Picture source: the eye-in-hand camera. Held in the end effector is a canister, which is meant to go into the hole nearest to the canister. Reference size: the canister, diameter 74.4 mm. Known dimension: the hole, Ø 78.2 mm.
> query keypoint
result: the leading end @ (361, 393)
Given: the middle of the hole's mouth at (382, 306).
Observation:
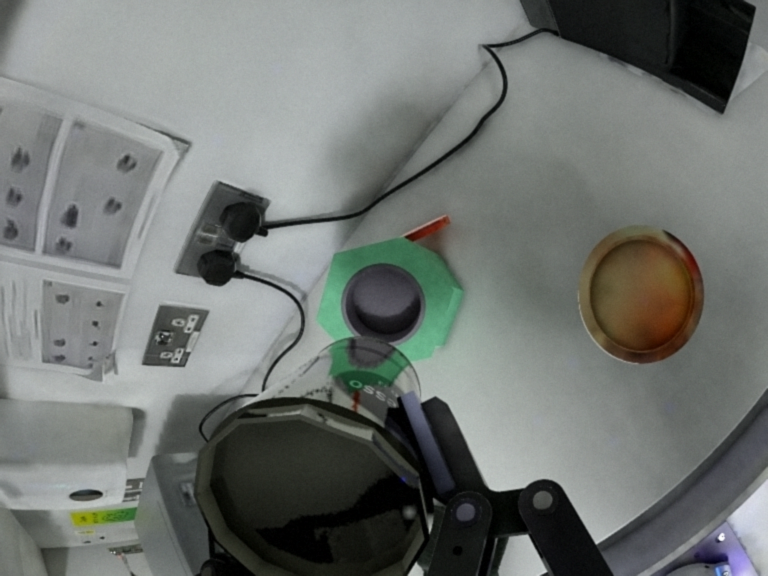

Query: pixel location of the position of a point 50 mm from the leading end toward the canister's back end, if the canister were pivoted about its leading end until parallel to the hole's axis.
(343, 432)
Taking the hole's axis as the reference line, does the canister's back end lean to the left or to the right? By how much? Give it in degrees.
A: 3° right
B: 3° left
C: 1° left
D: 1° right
A
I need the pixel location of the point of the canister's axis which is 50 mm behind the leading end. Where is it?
(348, 422)
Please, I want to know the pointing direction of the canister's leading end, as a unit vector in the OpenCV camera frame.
[0.06, 0.01, 1.00]
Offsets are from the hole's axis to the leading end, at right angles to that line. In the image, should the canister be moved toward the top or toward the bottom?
Top
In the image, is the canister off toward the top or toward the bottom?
Bottom
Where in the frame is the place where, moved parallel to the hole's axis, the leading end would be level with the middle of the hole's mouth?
(386, 338)
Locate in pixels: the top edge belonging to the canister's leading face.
(361, 335)
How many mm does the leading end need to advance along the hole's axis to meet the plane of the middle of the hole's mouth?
Unclear from nearly end-on: about 131 to 167 mm. A look from the side would help.
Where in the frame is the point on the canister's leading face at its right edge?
(420, 395)
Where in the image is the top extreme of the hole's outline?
(382, 268)
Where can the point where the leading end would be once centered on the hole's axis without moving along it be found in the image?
(353, 342)
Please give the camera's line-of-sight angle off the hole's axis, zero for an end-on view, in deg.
11°
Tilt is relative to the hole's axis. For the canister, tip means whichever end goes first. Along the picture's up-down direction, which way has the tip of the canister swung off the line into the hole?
Downward
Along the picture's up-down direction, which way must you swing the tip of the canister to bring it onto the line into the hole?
Upward
